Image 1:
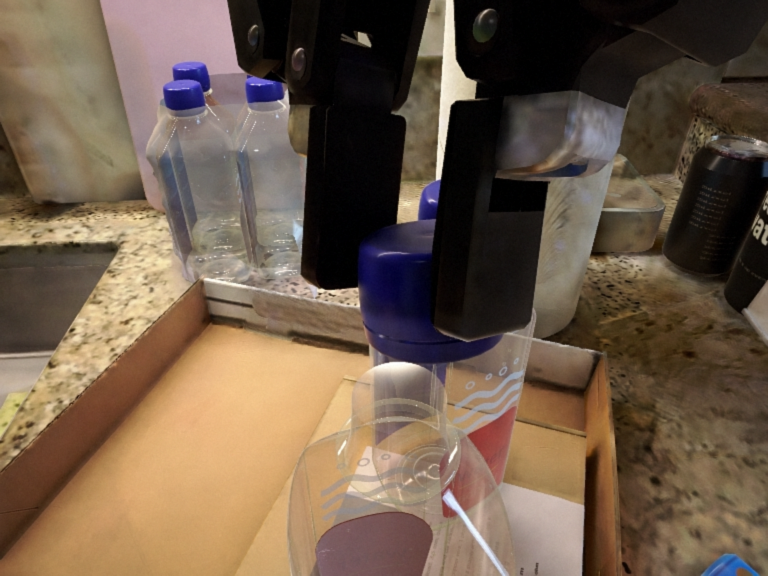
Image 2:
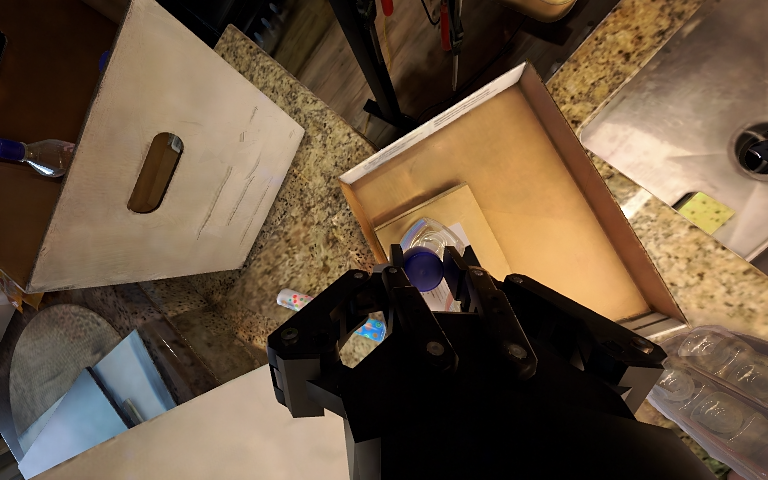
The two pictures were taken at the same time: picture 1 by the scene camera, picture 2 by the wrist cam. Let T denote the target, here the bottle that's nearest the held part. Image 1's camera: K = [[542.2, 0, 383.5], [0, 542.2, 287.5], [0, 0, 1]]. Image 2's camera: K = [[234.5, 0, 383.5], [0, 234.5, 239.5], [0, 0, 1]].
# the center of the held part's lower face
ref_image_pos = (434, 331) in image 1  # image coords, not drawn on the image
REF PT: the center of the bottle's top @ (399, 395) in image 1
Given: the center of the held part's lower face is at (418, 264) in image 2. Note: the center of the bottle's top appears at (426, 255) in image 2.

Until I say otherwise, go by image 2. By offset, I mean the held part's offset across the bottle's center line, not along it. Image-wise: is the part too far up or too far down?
Too far down
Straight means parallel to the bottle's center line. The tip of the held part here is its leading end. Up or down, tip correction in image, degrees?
Down 8°
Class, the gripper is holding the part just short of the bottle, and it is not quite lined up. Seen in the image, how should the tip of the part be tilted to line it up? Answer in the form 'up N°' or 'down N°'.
down 8°
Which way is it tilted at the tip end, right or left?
left
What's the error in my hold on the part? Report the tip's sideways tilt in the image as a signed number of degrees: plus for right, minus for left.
-14°
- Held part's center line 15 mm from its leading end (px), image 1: (431, 265)
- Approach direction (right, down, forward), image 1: [0.00, 0.81, 0.58]
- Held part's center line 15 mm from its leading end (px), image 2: (422, 270)
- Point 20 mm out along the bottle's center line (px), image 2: (425, 257)
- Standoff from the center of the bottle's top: 19.5 mm
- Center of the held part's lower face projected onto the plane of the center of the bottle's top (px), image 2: (420, 261)
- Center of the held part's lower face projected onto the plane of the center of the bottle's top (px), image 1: (430, 394)
